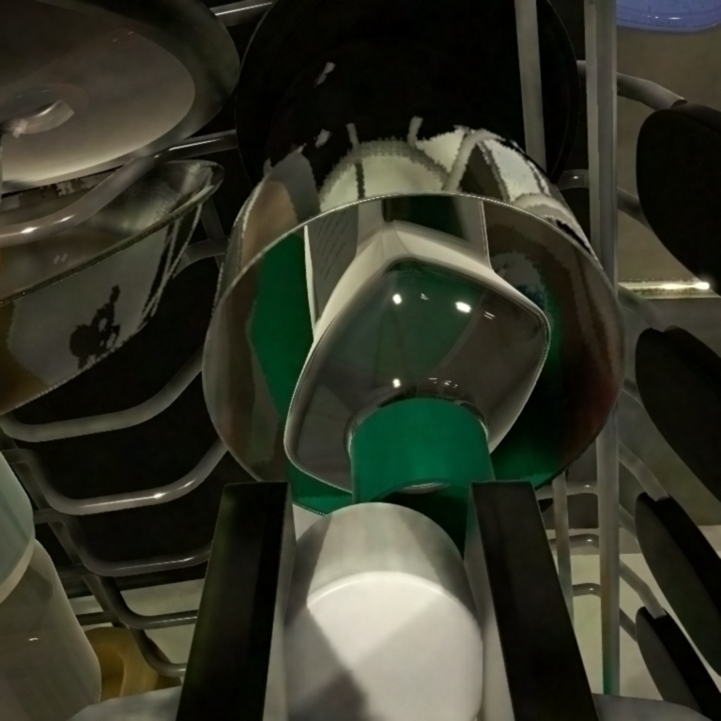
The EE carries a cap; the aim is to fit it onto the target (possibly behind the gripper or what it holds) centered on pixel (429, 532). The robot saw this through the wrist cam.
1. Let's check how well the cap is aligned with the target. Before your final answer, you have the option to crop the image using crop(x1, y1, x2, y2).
crop(180, 301, 600, 721)
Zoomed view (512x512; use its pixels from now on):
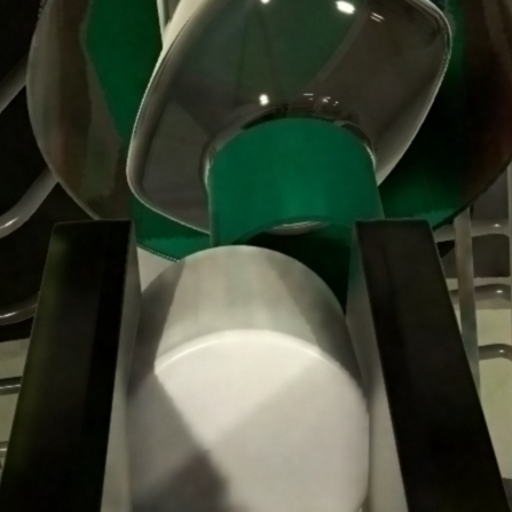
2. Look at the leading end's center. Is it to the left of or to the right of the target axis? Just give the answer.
left
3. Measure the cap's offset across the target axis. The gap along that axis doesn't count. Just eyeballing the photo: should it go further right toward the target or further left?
It should go further right.
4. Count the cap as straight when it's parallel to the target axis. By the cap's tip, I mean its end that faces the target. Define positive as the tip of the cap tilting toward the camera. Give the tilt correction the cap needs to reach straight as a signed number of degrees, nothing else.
24.0
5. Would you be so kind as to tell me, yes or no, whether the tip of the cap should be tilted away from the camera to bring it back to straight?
No
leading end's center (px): (236, 351)
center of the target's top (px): (303, 281)
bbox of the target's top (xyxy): [211, 216, 395, 339]
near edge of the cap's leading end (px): (224, 245)
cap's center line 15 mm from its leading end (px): (243, 436)
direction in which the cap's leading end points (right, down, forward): [-0.03, -0.23, 0.97]
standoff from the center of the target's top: 8.7 mm
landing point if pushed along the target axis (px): (233, 284)
